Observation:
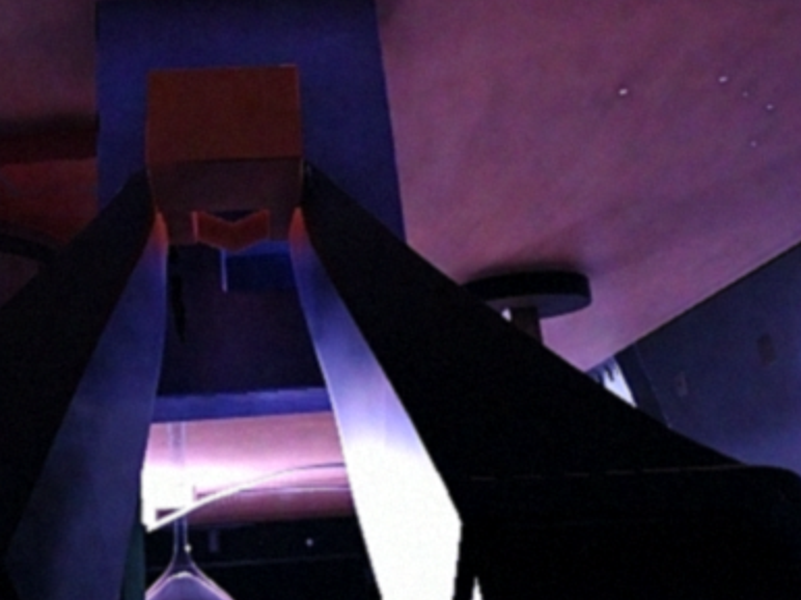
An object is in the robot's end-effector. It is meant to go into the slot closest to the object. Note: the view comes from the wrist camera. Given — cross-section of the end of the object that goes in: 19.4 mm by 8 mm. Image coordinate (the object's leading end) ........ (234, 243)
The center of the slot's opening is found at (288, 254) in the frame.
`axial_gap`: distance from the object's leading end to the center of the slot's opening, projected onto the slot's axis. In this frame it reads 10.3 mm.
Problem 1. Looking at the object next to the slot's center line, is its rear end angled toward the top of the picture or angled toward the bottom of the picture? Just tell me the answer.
Up

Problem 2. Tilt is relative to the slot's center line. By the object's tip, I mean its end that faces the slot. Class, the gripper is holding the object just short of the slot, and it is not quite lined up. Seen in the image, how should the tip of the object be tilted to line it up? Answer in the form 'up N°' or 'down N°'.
up 9°

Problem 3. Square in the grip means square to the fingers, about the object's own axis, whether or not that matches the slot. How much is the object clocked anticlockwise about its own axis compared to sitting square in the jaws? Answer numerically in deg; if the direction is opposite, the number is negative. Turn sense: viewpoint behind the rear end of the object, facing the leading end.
-2

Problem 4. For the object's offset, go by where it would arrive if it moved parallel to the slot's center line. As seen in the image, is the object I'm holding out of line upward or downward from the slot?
downward
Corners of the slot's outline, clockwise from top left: (219, 227), (351, 218), (358, 283), (223, 292)
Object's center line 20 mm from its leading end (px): (229, 185)
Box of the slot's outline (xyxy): [219, 218, 358, 292]
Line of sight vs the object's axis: 24°
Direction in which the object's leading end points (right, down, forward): [0.03, 0.51, 0.86]
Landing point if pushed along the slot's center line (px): (236, 260)
